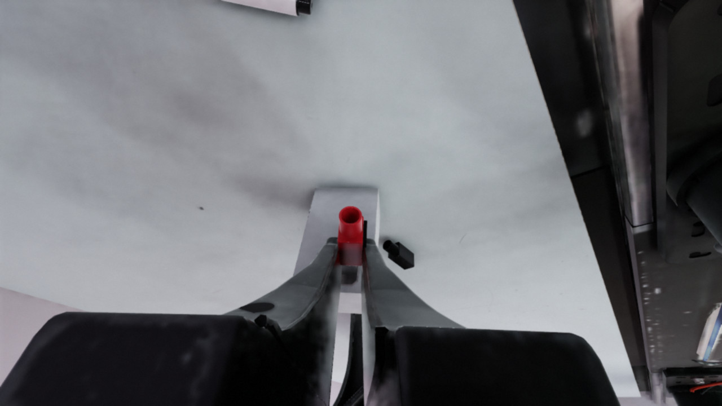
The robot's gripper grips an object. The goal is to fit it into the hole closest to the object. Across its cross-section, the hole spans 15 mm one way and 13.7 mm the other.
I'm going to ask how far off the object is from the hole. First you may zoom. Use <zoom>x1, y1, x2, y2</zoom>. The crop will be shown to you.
<zoom>300, 180, 420, 300</zoom>
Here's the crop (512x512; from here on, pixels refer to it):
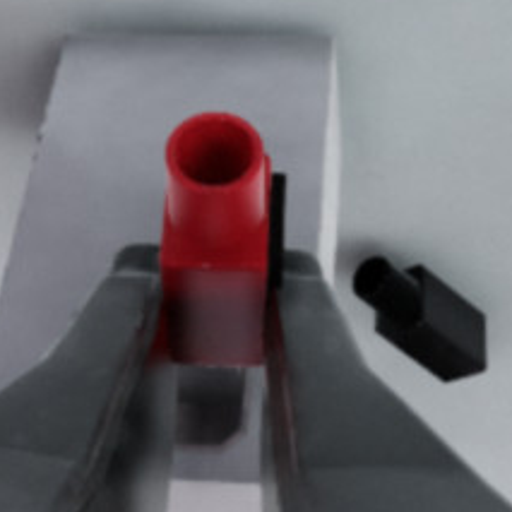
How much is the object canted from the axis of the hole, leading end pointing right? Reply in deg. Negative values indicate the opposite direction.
-4
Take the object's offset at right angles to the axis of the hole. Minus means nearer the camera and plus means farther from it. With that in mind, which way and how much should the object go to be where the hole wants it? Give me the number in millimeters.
+2.9 mm
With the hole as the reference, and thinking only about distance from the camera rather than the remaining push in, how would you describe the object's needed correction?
Further from the camera
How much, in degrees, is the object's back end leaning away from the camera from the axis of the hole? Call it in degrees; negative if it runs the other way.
-5
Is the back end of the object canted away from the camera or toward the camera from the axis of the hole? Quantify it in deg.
5° toward
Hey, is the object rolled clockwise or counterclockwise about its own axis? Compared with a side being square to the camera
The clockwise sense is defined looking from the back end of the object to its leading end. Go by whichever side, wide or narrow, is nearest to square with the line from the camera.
clockwise
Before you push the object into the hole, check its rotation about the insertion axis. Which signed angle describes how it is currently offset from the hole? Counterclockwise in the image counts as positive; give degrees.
+3°
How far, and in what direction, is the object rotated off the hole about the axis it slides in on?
3 degrees counterclockwise
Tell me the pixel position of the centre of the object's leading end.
[227, 311]
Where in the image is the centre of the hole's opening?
[191, 388]
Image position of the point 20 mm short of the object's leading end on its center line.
[225, 222]
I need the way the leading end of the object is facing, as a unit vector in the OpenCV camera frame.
[-0.01, 0.58, 0.81]
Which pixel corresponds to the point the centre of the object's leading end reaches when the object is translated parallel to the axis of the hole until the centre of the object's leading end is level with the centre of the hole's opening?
[245, 395]
